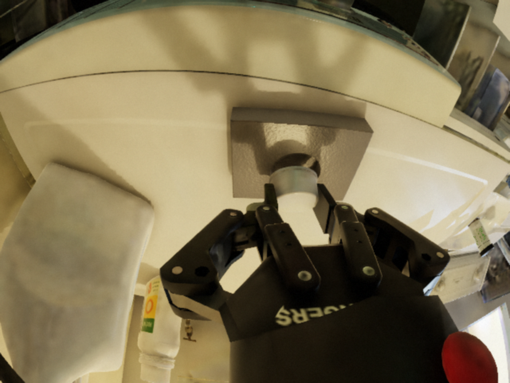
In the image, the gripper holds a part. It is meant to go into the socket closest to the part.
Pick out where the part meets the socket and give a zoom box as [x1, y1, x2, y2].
[240, 140, 340, 240]
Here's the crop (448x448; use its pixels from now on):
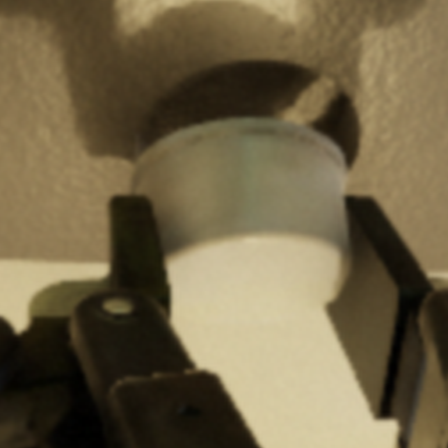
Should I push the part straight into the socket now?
No. Swing the part's rear end 3° to the right and 13° nearer to the camera, pivoting on its leading end. Move the part 3 mm to the right. Then push it straight in.
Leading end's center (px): (237, 178)
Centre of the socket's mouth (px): (249, 147)
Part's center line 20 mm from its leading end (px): (247, 283)
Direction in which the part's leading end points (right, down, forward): [0.00, -0.88, 0.48]
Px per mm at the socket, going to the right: 5.6
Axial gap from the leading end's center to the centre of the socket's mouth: 7 mm
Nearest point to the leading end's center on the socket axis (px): (253, 175)
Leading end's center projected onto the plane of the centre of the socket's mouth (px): (233, 151)
